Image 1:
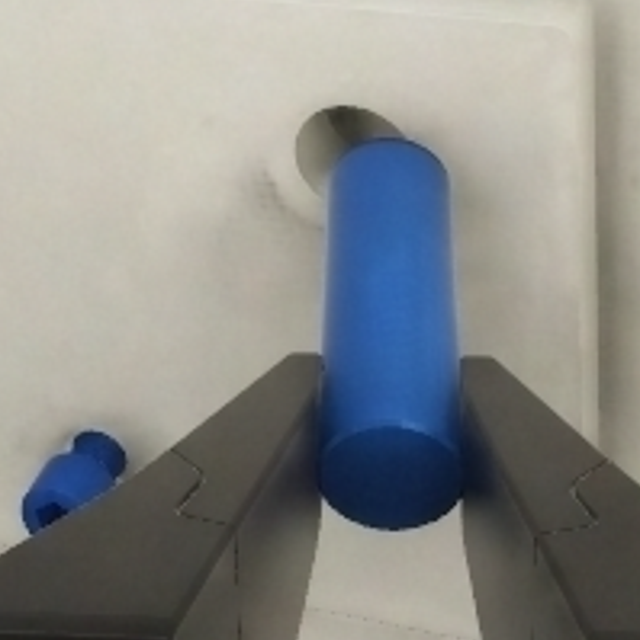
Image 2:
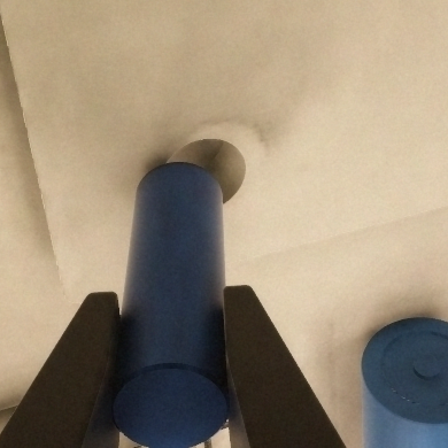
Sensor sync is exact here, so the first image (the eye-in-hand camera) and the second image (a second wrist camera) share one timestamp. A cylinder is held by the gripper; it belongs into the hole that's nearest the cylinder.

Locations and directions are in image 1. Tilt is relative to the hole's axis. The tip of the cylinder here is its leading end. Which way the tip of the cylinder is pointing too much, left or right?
It points too much to the left.
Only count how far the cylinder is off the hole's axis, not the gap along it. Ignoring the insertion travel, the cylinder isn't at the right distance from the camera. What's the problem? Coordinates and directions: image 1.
It's too close to the camera.
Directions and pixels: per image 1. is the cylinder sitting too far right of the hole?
yes
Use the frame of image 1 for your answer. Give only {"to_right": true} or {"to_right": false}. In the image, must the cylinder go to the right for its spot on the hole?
{"to_right": false}
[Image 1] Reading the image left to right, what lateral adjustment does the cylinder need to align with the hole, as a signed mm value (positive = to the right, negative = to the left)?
-5 mm
